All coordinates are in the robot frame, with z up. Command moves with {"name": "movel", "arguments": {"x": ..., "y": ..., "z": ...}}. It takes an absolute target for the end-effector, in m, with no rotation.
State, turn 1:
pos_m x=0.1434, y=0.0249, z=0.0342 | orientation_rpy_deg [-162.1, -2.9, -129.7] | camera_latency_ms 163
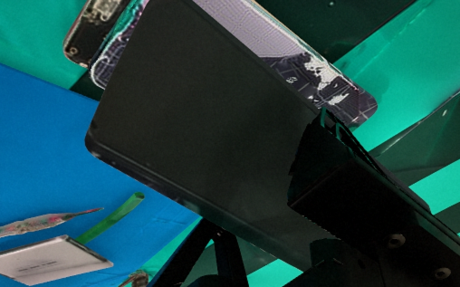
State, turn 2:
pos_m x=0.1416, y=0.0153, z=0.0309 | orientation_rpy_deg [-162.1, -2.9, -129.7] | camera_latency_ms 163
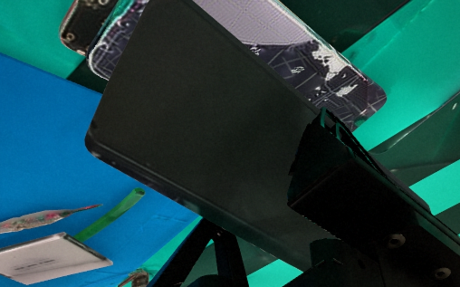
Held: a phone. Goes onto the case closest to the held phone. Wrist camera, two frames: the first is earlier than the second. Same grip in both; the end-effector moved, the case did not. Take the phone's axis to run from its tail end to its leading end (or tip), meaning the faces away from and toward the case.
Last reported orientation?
[-162.1, -2.9, -129.7]
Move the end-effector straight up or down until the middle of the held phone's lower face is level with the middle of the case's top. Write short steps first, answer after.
Now at x=0.1416, y=0.0153, z=0.0309
Move by x=0.0000, y=0.0000, z=-0.0549
x: 0.1416 + 0.0000 = 0.1416
y: 0.0153 + 0.0000 = 0.0153
z: 0.0309 - 0.0549 = -0.0240
Answer: {"name": "movel", "arguments": {"x": 0.1416, "y": 0.0153, "z": -0.0240}}
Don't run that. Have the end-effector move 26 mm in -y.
{"name": "movel", "arguments": {"x": 0.1416, "y": -0.0107, "z": 0.0309}}
